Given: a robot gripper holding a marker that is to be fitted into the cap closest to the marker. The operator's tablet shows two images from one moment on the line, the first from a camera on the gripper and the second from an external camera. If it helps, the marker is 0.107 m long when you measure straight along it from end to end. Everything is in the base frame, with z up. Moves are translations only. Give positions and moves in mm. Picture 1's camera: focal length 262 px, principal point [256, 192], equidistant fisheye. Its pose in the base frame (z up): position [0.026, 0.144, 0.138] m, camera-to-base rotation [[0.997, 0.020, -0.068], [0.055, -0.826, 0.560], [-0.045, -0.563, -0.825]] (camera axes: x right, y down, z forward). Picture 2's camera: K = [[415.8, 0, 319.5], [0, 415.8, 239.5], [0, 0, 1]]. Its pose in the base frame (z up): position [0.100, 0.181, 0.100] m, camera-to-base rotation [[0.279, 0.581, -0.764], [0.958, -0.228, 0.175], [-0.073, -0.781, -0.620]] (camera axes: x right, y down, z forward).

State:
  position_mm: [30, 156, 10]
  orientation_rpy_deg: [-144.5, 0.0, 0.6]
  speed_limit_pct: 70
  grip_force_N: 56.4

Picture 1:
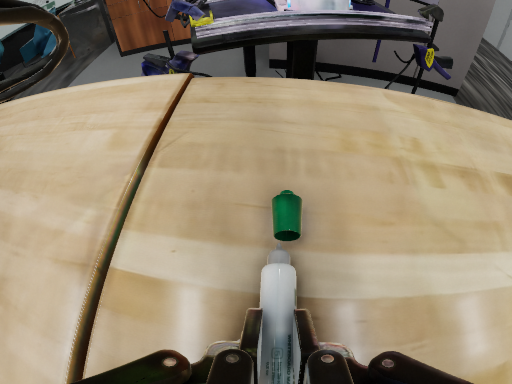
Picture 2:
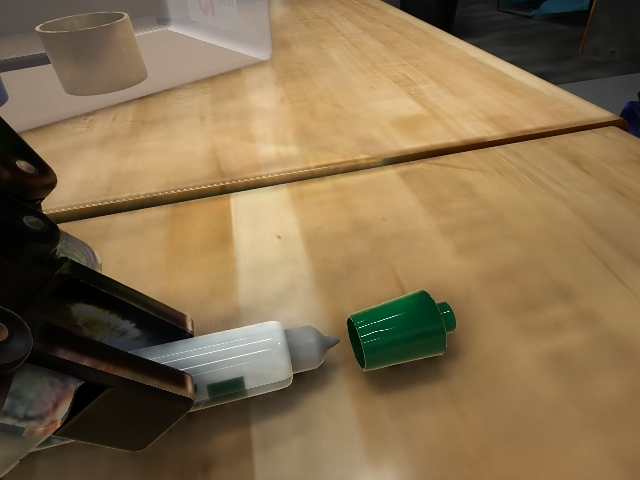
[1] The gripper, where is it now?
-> [30, 156, 10]

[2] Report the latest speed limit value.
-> 70%
